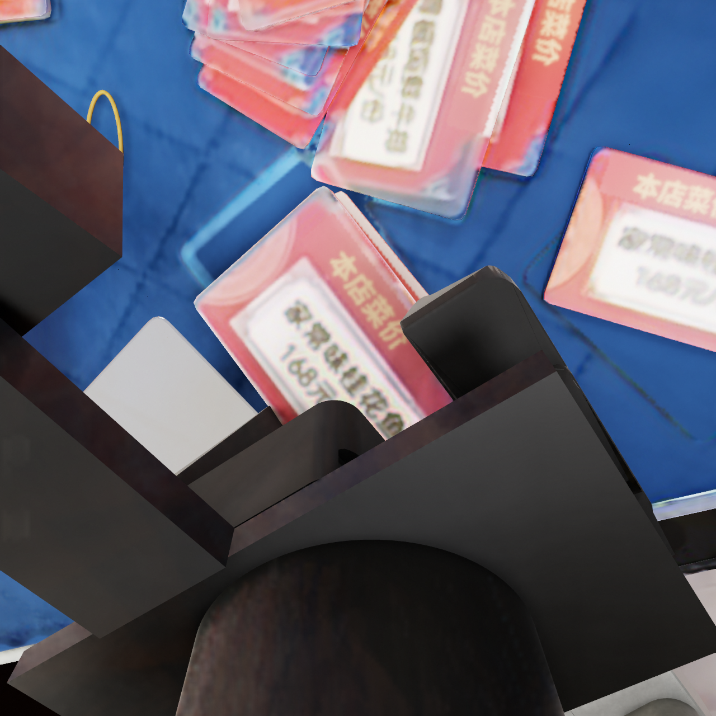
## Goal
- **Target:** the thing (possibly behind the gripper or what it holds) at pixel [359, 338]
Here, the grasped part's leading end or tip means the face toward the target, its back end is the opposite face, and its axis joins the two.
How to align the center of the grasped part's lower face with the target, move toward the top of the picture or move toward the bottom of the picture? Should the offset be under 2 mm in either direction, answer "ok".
Up

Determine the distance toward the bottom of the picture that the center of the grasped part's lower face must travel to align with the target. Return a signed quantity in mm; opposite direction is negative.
-3.8

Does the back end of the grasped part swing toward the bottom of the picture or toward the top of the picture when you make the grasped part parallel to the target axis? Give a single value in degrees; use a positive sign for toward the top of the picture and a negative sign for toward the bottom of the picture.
1

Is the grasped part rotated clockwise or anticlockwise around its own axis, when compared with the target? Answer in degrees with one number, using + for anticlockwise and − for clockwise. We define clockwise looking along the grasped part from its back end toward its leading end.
-2

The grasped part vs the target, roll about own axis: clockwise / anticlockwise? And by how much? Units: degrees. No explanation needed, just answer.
2° clockwise

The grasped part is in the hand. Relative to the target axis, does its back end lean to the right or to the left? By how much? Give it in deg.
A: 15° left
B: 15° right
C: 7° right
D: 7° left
D
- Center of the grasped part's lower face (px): [344, 360]
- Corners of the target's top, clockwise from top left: [221, 294], [341, 186], [504, 385], [377, 481]
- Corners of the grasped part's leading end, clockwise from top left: [195, 301], [326, 183], [511, 426], [361, 524]
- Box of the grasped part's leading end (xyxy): [195, 183, 511, 524]
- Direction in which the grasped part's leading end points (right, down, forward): [0.24, -0.15, 0.96]
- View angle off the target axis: 9°
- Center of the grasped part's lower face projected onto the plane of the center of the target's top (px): [357, 348]
